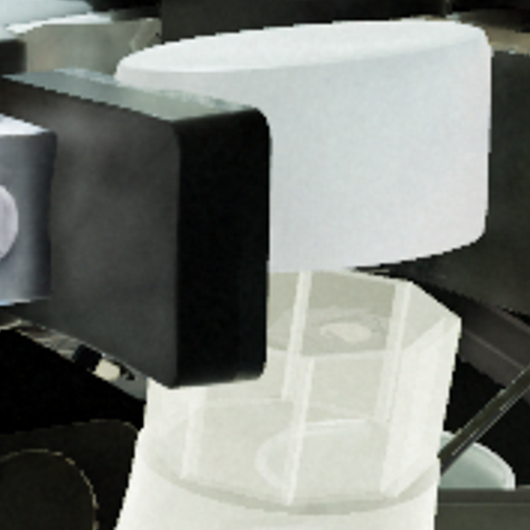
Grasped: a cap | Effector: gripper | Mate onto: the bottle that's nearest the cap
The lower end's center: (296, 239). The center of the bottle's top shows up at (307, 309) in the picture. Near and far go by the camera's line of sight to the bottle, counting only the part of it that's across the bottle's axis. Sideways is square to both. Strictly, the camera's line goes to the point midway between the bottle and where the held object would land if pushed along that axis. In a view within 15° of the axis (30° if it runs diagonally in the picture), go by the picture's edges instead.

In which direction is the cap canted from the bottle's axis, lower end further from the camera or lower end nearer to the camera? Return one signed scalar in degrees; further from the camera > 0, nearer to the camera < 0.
-8

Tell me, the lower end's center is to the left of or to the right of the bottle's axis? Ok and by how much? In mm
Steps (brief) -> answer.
Lower end at (296, 239), bottle at (307, 309)
Gap along the axis ≈ 5.6 mm
Pushed straight on, it lands at (287, 299)
Its miss has a component of 21.2 px to the left
Scale that way ≈ 11.97 px/mm
Offset = 21.2 / 11.97 = 1.8 mm
Final answer: left, 1.8 mm

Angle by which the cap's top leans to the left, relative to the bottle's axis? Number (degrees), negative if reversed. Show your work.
Lower end at (296, 239)
10 mm back along its center line: (296, 124)
If it were straight, that would be at (311, 127)
The difference has a component of 15.9 px to the left
At about 12.3 px/mm, that's 15.9 / 12.3 = 1.3 mm
Its top leans asin(1.3 / 10) = 7° that way, so its lower end points to the right
Final answer: 7

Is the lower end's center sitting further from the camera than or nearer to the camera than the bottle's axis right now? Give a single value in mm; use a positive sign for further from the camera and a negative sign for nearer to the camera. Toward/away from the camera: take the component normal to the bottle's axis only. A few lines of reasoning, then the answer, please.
Lower end at (296, 239), bottle at (307, 309)
Gap along the axis ≈ 5.6 mm
Pushed straight on, it lands at (287, 299)
Its miss has a component of 8.7 px further from the camera
Scale that way ≈ 3.95 px/mm
Offset = 8.7 / 3.95 = 2.2 mm
Final answer: 2.2
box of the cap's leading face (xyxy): [116, 208, 484, 273]
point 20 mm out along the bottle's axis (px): (340, 84)
